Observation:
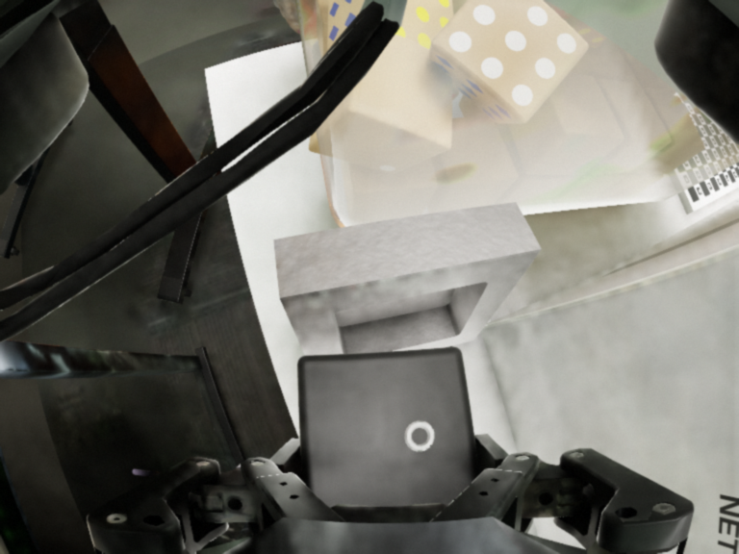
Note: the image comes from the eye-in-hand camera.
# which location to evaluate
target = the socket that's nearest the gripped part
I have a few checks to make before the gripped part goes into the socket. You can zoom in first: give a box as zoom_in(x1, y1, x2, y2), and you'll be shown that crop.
zoom_in(180, 154, 580, 554)
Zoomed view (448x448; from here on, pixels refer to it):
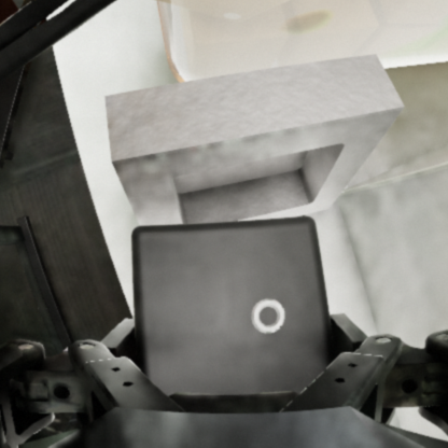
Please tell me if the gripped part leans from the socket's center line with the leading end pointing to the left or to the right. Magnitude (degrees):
8 degrees right
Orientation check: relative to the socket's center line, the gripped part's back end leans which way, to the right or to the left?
left
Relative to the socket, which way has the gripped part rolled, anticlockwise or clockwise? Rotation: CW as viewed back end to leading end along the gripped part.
clockwise
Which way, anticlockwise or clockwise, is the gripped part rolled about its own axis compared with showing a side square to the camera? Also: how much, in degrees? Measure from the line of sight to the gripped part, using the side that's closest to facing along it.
11 degrees clockwise
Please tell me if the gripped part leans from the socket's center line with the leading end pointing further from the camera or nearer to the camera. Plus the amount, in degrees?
2 degrees nearer
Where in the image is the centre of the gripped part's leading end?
x=217, y=240
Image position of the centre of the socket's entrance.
x=255, y=193
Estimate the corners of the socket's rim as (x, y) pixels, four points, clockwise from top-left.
x=170, y=177, x=352, y=140, x=311, y=203, x=179, y=232
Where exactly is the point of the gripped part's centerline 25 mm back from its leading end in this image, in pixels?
x=222, y=293
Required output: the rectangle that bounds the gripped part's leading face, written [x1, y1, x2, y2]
[133, 212, 321, 257]
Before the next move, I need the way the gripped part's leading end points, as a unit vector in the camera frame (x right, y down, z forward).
[-0.10, -0.89, 0.45]
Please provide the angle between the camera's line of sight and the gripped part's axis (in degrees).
78
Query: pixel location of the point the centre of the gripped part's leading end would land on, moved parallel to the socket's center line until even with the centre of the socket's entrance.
x=208, y=205
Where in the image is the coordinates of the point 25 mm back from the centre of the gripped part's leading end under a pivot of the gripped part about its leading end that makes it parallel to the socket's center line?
x=229, y=291
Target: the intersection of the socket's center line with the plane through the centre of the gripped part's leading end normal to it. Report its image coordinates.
x=265, y=227
